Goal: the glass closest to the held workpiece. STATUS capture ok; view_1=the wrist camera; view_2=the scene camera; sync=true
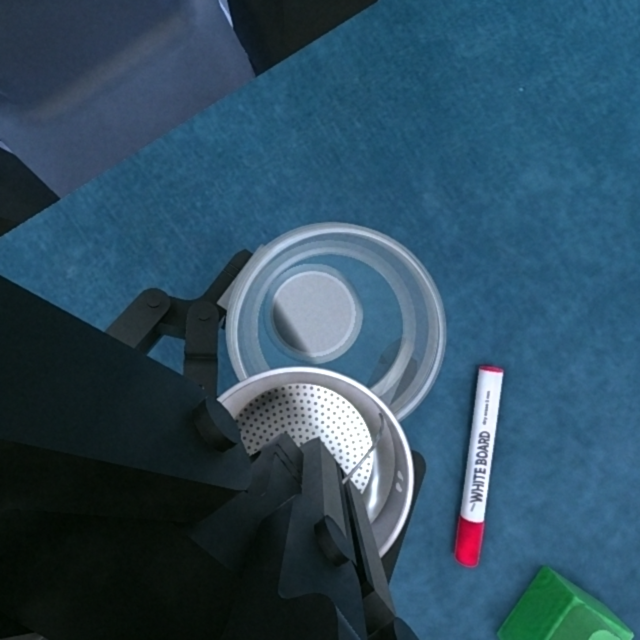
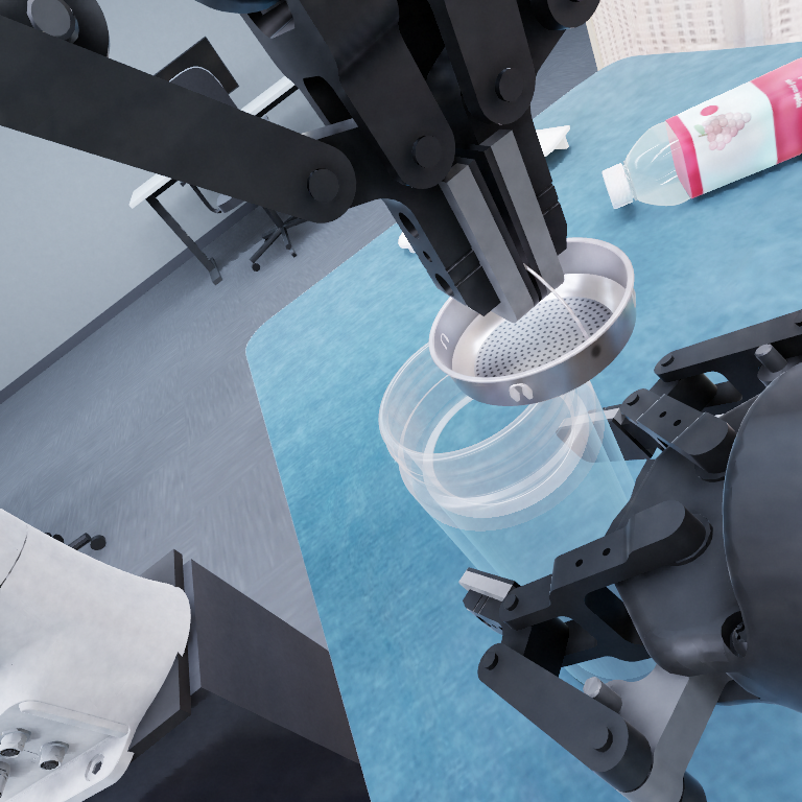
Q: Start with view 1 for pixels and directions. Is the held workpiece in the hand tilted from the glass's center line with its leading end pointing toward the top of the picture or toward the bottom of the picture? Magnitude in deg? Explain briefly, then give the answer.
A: Leading end at (298, 457)
10 mm back along its center line: (298, 473)
If it were straight, that would be at (299, 473)
The difference has a component of 0.6 px toward the bottom of the picture
At about 4.31 px/mm, that's 0.6 / 4.31 = 0.1 mm
Its back end leans asin(0.1 / 10) = 1° that way, so its leading end points toward the top of the picture
Answer: 1° up
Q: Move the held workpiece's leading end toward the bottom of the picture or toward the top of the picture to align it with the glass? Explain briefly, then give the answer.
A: Leading end at (298, 457), glass at (339, 334)
Gap along the axis ≈ 13.0 mm
Pushed straight in, it lands at (297, 440)
Its miss has a component of 105.6 px toward the bottom of the picture
Scale that way ≈ 3.54 px/mm
Offset = 105.6 / 3.54 = 29.8 mm
Answer: up
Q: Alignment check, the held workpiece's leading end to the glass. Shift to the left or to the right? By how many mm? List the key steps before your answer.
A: Leading end at (298, 457), glass at (339, 334)
Gap along the axis ≈ 13.0 mm
Pushed straight in, it lands at (297, 440)
Its miss has a component of 41.8 px to the left
Scale that way ≈ 3.56 px/mm
Offset = 41.8 / 3.56 = 11.7 mm
Answer: 11.7 mm right
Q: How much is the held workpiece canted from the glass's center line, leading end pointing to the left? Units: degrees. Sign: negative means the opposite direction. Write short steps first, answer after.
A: Leading end at (298, 457)
10 mm back along its center line: (298, 473)
If it were straight, that would be at (299, 473)
The difference has a component of 0.3 px to the left
At about 4.39 px/mm, that's 0.3 / 4.39 = 0.1 mm
Its back end leans asin(0.1 / 10) = 1° that way, so its leading end points to the right
Answer: -1
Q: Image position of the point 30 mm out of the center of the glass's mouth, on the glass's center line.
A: (355, 345)
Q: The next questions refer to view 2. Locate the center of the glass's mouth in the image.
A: (461, 381)
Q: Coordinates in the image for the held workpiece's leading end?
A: (541, 346)
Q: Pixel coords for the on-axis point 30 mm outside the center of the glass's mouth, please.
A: (415, 308)
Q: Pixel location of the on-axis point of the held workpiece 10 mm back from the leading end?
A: (528, 317)
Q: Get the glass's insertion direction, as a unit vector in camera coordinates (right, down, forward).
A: [0.49, 0.65, 0.58]
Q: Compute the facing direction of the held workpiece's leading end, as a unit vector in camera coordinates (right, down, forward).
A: [0.48, 0.65, 0.59]
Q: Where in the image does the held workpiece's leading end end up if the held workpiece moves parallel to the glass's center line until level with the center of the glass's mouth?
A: (558, 380)
